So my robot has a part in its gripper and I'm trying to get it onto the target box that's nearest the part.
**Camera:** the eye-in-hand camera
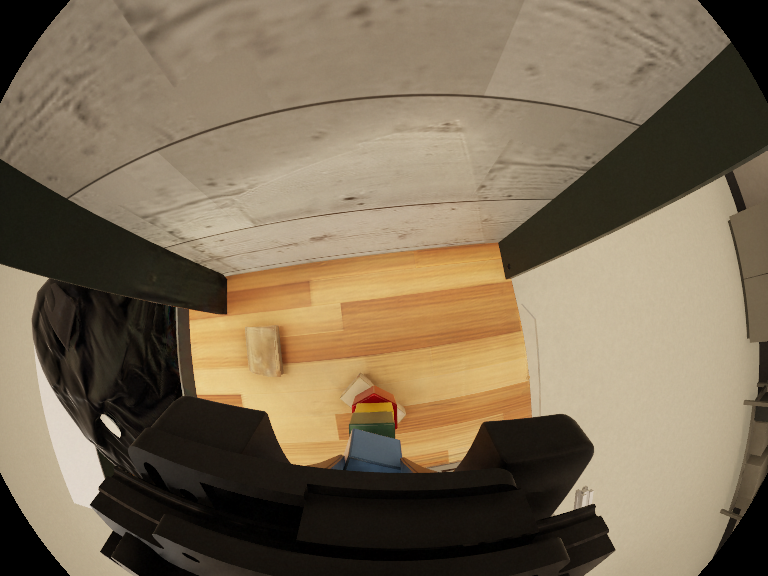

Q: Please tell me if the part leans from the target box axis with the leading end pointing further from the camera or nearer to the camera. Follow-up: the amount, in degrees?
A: Nearer, 14°

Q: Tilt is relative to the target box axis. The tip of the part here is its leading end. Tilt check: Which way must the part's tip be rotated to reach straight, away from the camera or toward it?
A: The tip must be rotated 14° away from the camera.

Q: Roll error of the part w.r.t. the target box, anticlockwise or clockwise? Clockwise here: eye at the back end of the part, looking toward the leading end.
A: Clockwise

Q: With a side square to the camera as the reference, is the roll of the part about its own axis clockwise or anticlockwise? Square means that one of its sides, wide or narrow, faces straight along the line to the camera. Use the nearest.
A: Clockwise

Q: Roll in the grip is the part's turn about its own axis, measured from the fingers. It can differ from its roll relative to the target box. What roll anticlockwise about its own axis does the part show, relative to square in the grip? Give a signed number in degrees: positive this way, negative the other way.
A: -15
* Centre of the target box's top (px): (372, 444)
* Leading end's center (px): (369, 453)
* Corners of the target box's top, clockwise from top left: (348, 424), (394, 423), (395, 462), (350, 463)
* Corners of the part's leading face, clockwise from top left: (352, 427), (401, 439), (384, 476), (339, 465)
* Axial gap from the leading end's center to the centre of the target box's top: 13.7 mm
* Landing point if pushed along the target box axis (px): (369, 445)
